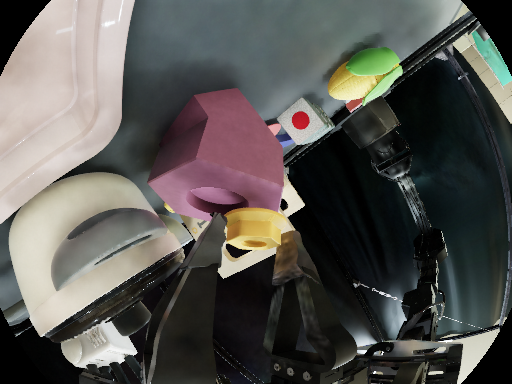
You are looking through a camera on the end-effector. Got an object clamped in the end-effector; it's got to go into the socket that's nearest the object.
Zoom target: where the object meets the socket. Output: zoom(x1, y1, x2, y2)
zoom(110, 80, 350, 320)
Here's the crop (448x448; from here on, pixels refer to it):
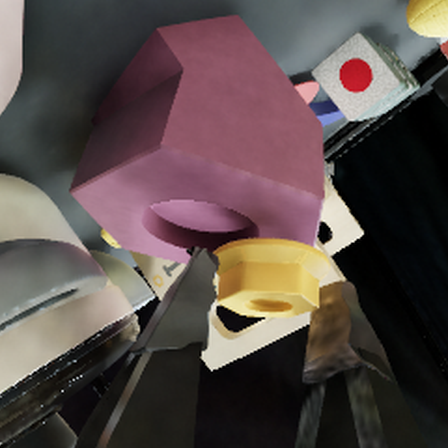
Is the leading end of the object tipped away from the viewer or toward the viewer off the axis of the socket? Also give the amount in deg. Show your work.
Leading end at (270, 263)
10 mm back along its center line: (268, 296)
If it were straight, that would be at (268, 296)
The difference has a component of 0.5 px toward the viewer
At about 0.96 px/mm, that's 0.5 / 0.96 = 0.5 mm
Its back end leans asin(0.5 / 10) = 3° that way, so its leading end points away from the viewer
=> 3° away
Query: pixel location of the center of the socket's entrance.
(199, 230)
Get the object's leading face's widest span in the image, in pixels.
119
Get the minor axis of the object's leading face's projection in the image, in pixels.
46
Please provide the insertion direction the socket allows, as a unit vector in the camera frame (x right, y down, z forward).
[0.05, -0.88, 0.47]
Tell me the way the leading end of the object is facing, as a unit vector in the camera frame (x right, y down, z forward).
[0.04, -0.85, 0.52]
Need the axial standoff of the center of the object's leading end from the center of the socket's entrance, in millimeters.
8.7
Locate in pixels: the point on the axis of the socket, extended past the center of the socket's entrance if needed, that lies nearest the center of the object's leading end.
(195, 257)
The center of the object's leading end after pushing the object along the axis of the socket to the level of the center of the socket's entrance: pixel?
(271, 236)
